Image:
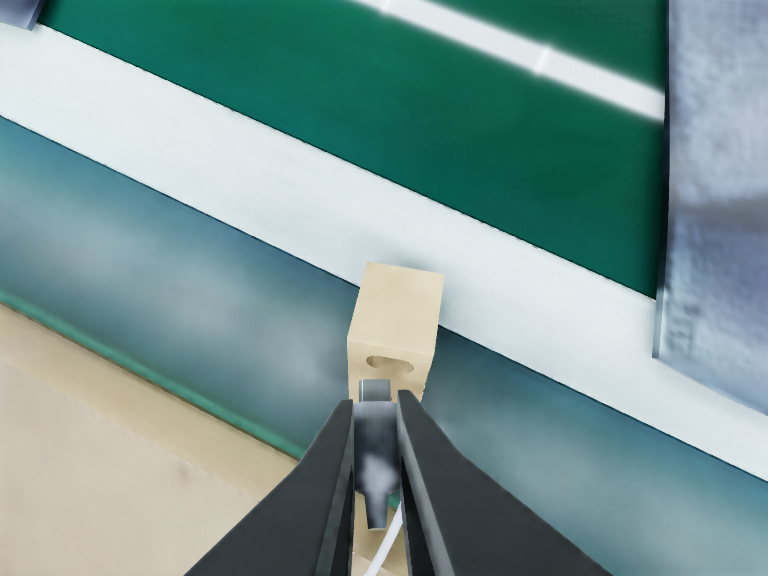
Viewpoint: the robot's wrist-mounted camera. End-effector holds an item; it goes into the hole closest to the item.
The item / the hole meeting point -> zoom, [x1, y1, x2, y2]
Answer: [220, 270, 510, 560]
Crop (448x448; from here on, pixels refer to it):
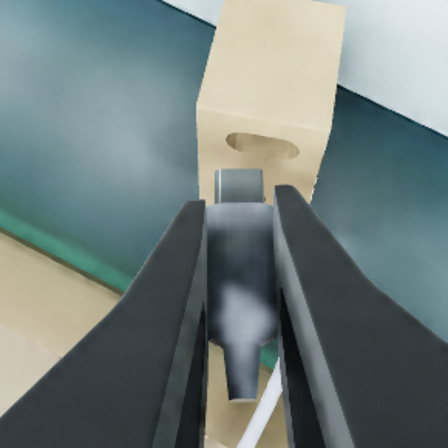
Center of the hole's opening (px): [262, 146]
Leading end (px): [238, 171]
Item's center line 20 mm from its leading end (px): [240, 294]
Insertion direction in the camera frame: [0.18, -0.79, 0.59]
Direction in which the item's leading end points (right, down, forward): [-0.03, -0.83, 0.56]
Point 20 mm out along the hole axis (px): [241, 258]
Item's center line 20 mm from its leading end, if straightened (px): [214, 290]

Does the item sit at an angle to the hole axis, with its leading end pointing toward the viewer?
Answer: Yes

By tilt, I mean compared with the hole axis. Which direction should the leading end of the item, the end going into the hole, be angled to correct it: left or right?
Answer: right

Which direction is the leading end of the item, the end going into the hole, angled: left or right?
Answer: left

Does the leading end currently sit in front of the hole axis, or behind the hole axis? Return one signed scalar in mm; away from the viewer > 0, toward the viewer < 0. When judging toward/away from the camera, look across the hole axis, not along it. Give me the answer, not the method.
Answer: -0.4
